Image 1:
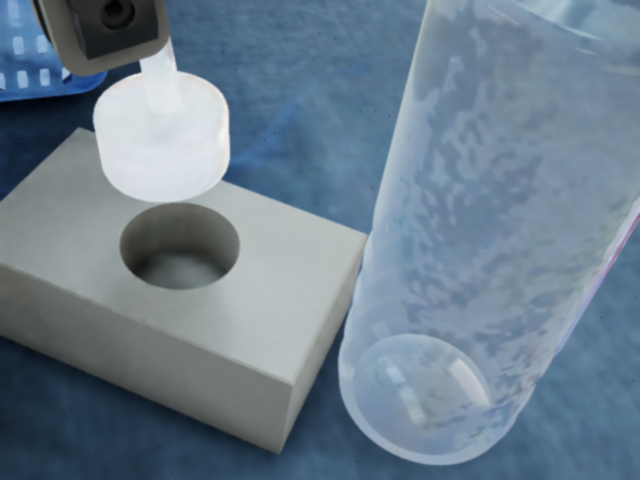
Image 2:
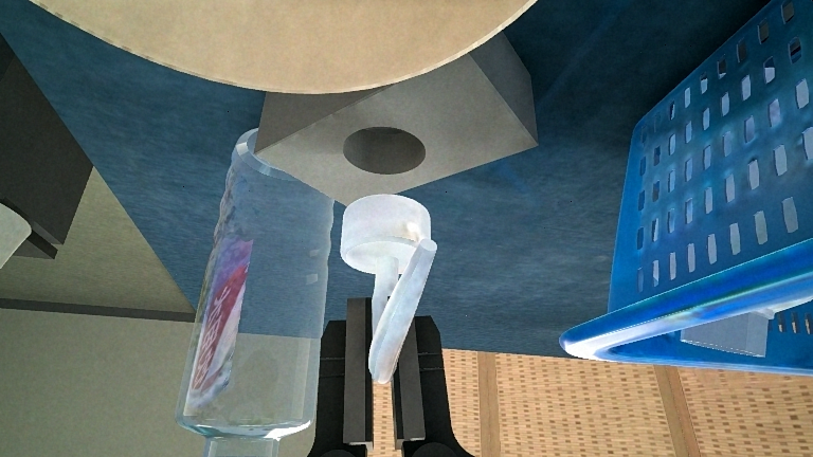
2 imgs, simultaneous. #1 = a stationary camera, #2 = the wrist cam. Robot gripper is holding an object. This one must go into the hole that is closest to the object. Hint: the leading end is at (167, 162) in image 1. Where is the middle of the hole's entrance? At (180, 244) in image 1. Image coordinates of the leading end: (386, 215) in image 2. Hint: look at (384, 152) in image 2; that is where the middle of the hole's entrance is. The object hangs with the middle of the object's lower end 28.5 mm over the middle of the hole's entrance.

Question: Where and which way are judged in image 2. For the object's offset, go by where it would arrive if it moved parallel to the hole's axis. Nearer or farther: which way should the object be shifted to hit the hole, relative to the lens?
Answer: Farther
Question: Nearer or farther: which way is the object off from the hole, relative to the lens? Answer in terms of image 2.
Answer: Nearer
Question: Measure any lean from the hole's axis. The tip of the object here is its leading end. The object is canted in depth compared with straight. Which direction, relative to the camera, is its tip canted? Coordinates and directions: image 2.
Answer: Away from the camera
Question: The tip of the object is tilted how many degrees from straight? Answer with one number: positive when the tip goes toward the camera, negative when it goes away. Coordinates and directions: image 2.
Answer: -4°
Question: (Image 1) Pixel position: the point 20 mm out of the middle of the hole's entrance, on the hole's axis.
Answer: (181, 190)
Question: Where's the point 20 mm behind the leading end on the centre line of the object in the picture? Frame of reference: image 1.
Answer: (159, 96)
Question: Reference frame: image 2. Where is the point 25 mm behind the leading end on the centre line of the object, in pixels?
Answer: (385, 280)
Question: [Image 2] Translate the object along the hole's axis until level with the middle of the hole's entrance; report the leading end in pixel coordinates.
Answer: (390, 149)
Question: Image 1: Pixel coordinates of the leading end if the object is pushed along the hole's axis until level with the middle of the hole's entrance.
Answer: (168, 240)
